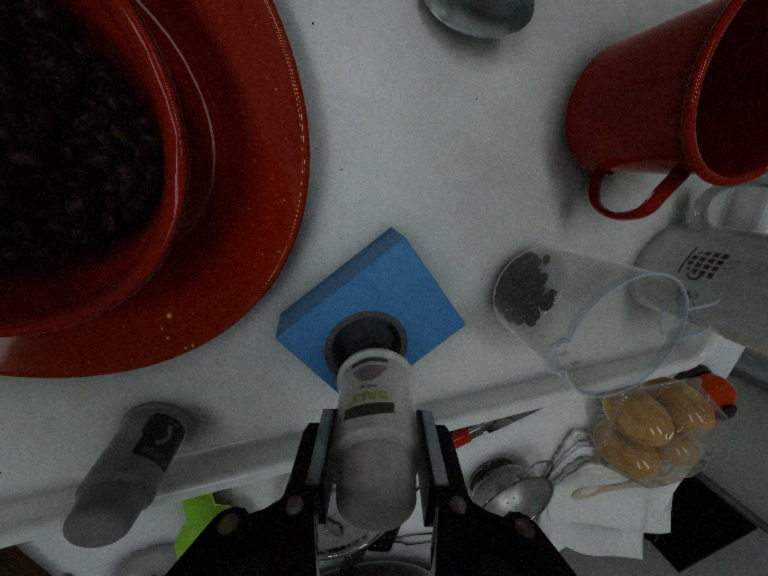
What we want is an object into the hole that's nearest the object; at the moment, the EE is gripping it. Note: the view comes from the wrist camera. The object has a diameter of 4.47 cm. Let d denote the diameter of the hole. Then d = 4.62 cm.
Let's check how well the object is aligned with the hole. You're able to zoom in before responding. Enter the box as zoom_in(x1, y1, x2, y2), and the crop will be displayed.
zoom_in(260, 260, 550, 550)
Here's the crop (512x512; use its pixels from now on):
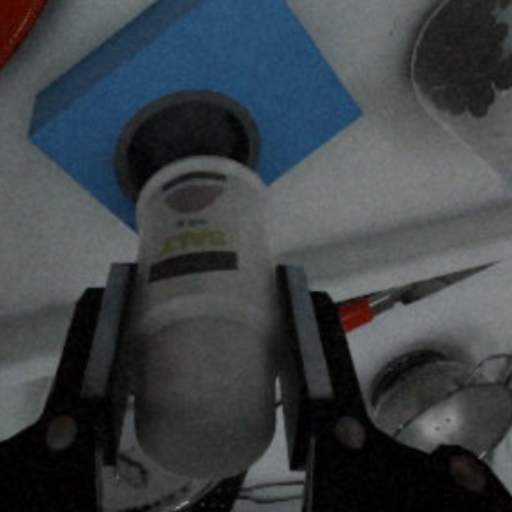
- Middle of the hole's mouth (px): (189, 156)
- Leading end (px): (205, 212)
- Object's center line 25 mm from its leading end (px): (205, 270)
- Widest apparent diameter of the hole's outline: 126 px
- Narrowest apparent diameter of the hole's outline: 104 px
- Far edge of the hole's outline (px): (204, 204)
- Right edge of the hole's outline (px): (248, 136)
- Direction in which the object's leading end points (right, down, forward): [-0.03, -0.36, 0.93]
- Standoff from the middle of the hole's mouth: 26.6 mm
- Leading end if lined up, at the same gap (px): (203, 201)
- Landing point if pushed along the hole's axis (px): (190, 166)
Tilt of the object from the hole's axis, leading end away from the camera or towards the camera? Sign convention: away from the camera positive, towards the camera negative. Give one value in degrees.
3
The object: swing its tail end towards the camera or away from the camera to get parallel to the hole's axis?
Away
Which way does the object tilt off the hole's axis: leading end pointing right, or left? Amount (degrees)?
11 deg right
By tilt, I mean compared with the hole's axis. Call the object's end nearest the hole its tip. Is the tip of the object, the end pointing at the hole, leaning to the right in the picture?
Yes
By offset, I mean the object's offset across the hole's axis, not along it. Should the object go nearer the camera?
Yes
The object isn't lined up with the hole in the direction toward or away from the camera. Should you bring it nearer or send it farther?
Nearer
